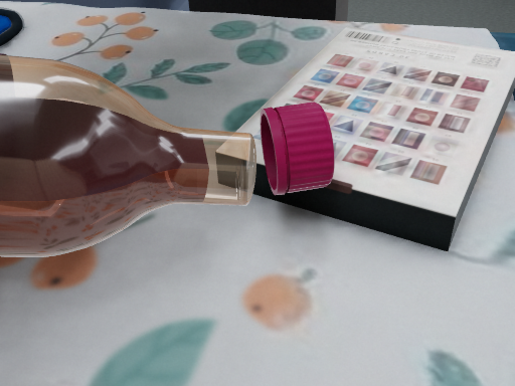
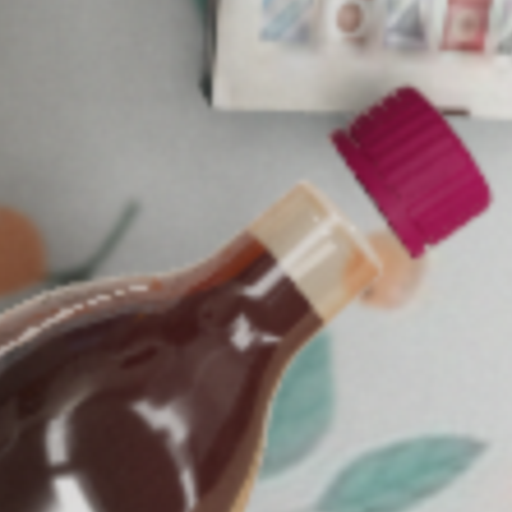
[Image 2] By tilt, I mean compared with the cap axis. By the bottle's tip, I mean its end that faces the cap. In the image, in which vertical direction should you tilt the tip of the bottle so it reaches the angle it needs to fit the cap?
Down
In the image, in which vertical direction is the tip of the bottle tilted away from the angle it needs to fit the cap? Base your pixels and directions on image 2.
Up
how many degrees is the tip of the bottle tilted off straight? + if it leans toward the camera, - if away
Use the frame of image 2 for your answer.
-13°
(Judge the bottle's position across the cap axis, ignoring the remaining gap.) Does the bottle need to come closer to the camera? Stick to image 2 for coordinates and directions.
Yes.
